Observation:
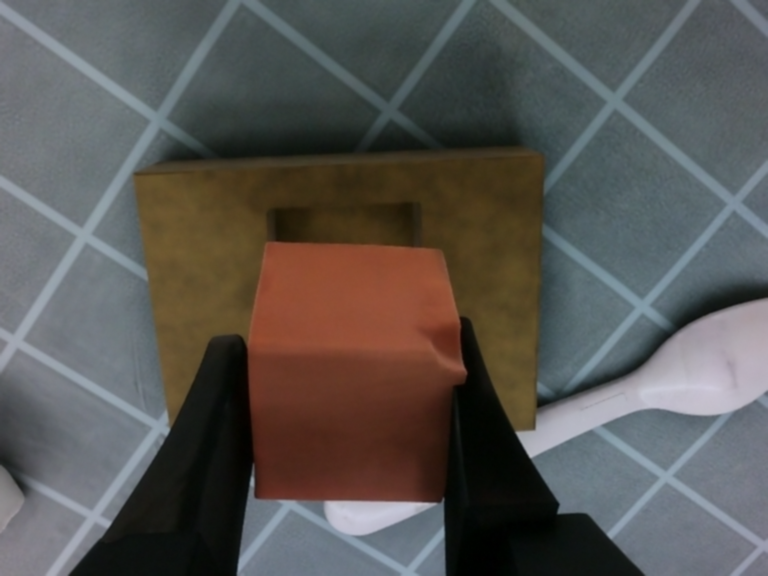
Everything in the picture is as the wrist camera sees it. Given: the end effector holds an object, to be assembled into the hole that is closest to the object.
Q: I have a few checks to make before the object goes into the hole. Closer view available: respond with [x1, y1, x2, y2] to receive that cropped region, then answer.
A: [130, 90, 560, 520]
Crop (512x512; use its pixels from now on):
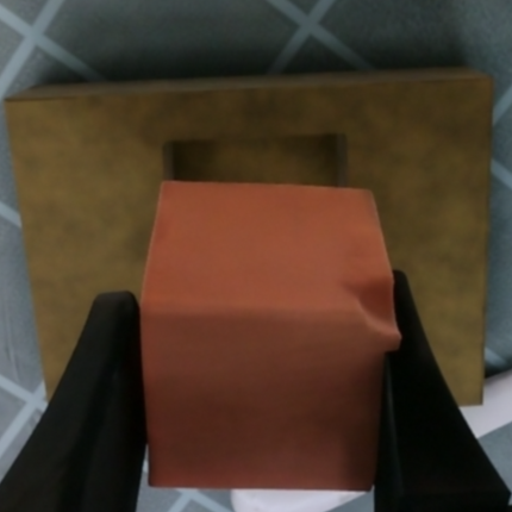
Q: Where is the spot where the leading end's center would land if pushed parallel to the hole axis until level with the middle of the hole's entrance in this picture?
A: (257, 226)
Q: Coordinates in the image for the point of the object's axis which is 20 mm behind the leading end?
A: (259, 341)
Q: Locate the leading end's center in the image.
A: (259, 268)
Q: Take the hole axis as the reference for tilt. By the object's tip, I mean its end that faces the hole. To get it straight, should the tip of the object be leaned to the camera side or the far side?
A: Lean it 15° to the far side.
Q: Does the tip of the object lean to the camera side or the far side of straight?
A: It leans to the camera side, by 15°.
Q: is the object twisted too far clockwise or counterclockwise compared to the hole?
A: clockwise
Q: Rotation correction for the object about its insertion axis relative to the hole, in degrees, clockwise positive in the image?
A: -6
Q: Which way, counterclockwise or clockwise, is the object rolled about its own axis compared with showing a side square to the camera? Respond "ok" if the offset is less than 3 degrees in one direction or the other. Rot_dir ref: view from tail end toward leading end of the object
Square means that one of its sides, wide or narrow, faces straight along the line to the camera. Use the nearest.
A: clockwise
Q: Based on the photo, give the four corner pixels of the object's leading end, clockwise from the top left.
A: (156, 176), (372, 187), (347, 348), (157, 341)
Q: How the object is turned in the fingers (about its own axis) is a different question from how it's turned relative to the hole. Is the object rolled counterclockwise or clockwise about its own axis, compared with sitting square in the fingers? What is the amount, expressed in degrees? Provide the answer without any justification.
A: 6 degrees clockwise
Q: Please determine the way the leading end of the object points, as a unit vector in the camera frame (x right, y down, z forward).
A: [-0.05, -0.54, 0.84]
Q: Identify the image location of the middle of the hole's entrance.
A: (257, 225)
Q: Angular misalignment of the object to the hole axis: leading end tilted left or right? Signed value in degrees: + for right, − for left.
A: 1
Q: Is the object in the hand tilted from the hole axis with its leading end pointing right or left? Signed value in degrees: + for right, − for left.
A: 1
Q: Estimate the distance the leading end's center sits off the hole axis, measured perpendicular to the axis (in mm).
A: 0.2
